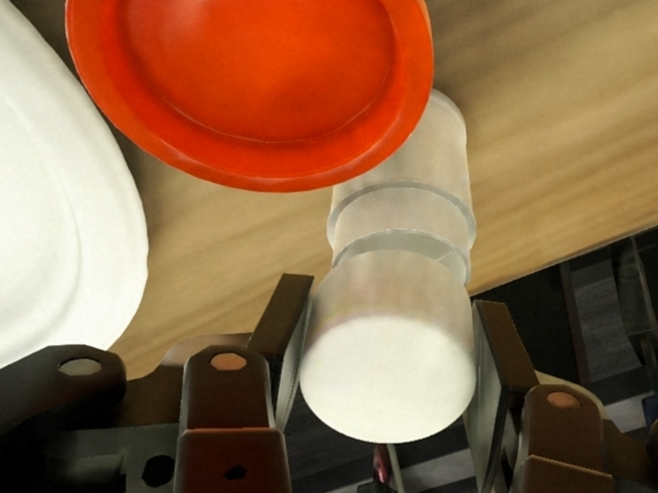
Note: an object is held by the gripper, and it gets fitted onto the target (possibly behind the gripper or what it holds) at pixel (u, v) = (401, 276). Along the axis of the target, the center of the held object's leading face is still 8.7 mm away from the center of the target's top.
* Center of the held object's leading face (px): (391, 314)
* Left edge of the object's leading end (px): (311, 312)
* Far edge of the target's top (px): (399, 317)
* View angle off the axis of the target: 52°
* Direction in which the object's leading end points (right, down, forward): [-0.03, -0.51, 0.86]
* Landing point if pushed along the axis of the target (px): (392, 280)
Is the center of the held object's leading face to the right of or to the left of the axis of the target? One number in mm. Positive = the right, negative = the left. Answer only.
-1.7
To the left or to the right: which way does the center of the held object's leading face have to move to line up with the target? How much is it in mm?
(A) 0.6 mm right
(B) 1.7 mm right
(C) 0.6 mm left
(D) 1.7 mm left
B
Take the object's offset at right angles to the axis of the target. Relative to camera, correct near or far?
Near
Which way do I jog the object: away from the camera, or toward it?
toward
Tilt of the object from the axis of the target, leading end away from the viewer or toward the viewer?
Away
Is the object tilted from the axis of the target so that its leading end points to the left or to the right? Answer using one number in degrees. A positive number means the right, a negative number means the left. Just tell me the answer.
1
